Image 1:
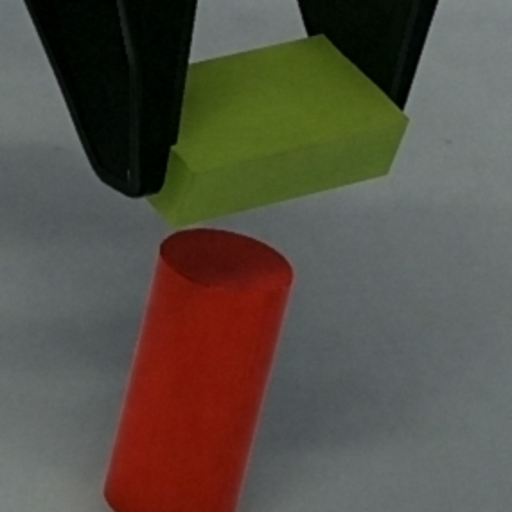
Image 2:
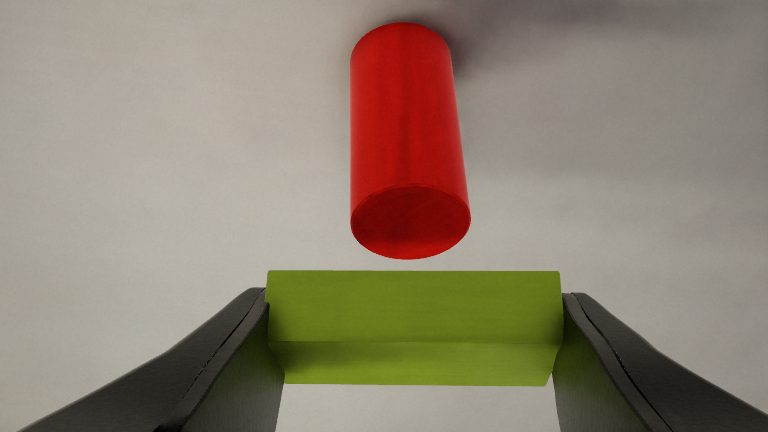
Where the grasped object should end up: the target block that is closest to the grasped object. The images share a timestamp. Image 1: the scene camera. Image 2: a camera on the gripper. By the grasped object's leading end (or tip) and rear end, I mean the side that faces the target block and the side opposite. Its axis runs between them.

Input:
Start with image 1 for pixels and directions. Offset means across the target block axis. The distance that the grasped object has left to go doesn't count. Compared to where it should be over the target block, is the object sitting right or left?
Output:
left
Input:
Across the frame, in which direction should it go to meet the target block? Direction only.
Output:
right
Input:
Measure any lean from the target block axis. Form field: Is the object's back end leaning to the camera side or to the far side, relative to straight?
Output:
The back end leans 10.7° to the camera side.
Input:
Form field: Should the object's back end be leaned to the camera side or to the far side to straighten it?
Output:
The back end should be leaned 10.7° to the far side.
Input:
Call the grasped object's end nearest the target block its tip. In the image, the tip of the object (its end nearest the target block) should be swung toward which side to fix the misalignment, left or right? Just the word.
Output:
right
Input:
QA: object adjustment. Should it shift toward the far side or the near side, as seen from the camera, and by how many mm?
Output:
Near side, 1.4 mm
